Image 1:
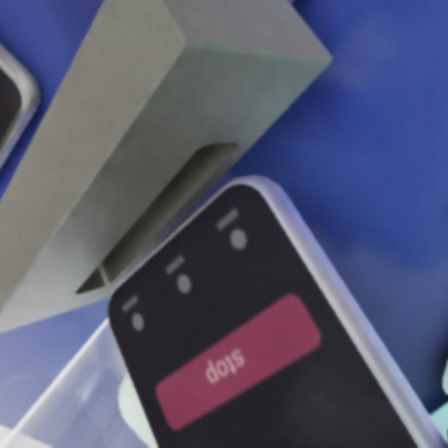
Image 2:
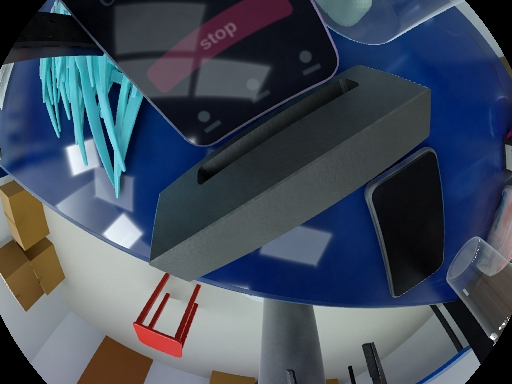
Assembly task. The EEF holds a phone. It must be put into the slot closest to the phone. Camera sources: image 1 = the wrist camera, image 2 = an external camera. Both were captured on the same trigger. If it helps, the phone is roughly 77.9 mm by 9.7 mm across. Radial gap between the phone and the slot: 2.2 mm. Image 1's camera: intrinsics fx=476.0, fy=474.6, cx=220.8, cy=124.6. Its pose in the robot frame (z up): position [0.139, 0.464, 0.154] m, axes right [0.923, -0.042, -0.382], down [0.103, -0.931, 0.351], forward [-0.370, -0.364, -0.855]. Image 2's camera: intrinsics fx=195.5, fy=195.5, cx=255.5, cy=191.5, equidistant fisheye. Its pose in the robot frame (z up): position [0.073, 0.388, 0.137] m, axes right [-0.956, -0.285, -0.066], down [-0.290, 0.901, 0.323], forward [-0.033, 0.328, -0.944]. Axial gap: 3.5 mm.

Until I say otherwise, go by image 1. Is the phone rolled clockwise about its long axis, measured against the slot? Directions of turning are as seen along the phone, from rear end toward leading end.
Yes
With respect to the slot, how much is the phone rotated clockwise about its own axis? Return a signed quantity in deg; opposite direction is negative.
8
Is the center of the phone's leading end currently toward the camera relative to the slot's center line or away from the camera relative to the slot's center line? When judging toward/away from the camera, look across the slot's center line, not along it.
Away
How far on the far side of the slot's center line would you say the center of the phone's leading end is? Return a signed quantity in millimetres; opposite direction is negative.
7.5
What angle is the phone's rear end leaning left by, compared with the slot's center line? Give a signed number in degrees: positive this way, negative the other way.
-1
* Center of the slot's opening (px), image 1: [146, 228]
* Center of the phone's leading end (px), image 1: [173, 236]
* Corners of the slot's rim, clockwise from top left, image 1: [201, 144], [242, 141], [109, 284], [72, 296]
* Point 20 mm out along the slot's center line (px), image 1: [175, 292]
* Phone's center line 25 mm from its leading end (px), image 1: [212, 313]
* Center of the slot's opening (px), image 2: [275, 124]
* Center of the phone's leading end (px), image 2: [268, 108]
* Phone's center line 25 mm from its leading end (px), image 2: [238, 62]
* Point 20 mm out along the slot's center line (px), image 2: [250, 84]
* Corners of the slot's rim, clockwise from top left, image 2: [197, 169], [342, 77], [362, 84], [197, 187]
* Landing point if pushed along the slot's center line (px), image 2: [272, 114]
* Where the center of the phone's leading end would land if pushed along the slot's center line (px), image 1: [168, 226]
